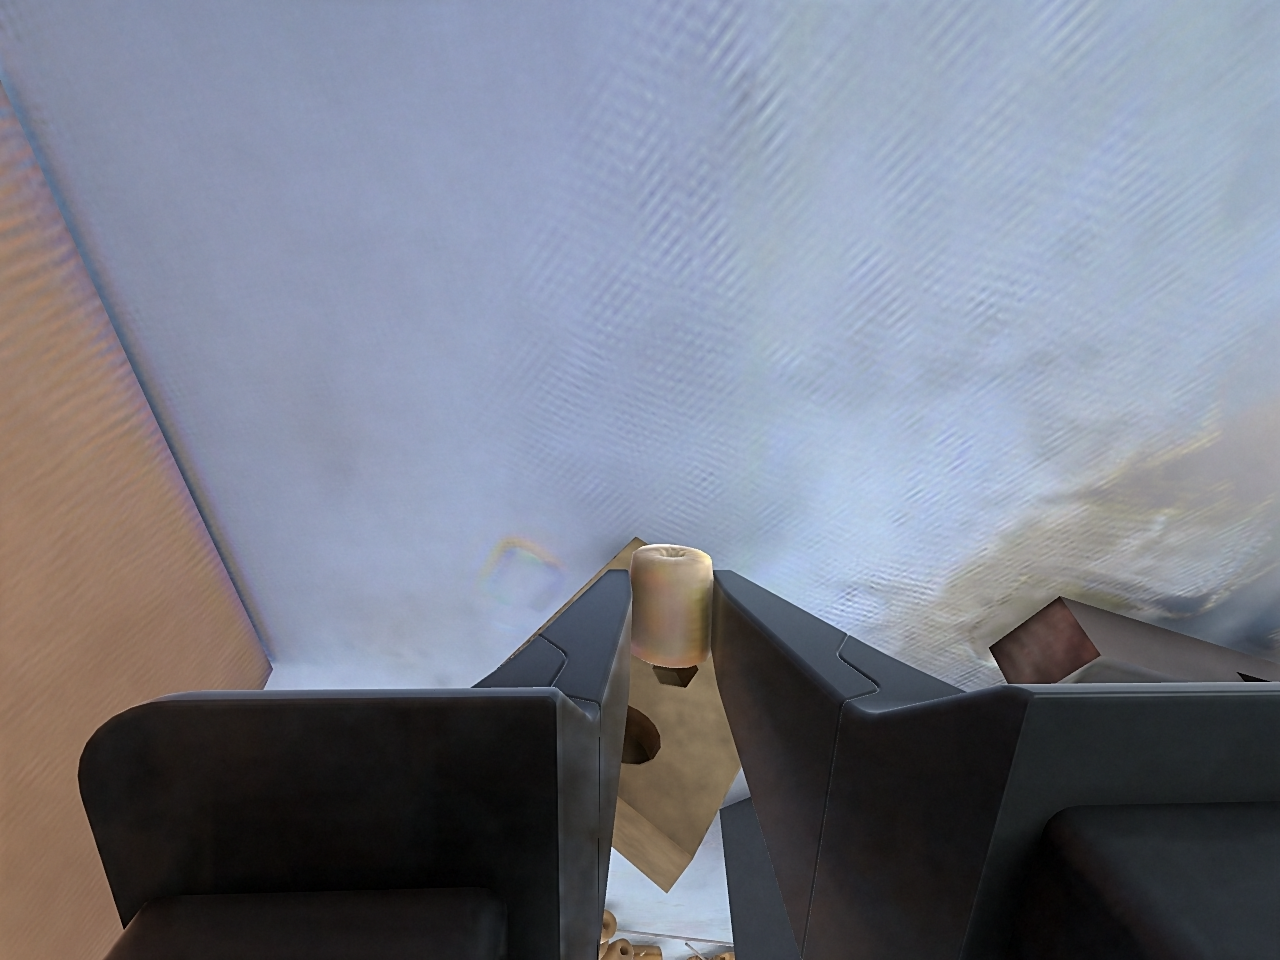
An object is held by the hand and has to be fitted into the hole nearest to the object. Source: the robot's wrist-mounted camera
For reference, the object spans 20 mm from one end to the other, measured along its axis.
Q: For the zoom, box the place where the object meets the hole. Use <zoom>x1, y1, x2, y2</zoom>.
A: <zoom>530, 550, 820, 840</zoom>
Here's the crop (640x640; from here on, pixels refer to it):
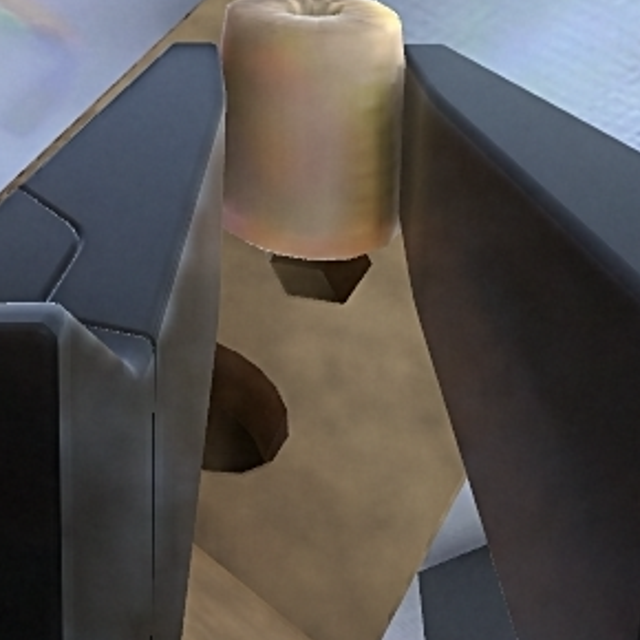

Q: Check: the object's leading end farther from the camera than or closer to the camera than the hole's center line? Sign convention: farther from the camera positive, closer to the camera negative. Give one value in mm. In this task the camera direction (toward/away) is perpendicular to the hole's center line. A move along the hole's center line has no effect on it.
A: +1.0

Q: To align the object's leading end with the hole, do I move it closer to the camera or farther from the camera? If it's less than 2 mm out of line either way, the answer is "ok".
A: ok

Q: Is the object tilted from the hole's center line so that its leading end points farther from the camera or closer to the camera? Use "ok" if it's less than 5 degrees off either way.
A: closer

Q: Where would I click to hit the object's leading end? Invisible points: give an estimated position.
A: x=303, y=221

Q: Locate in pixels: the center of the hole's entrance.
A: x=206, y=402

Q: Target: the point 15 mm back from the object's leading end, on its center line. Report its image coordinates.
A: x=310, y=59

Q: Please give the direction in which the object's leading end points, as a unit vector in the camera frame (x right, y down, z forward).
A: [-0.03, 0.97, 0.26]

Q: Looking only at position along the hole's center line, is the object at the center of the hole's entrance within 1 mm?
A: no

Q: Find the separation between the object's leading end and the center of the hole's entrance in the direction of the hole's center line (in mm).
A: 33.1 mm

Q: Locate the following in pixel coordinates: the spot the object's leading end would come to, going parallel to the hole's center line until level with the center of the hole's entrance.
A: x=231, y=403

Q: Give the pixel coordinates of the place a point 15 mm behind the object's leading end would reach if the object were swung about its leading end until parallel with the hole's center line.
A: x=346, y=113

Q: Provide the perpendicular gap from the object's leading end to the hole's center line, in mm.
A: 2.5 mm
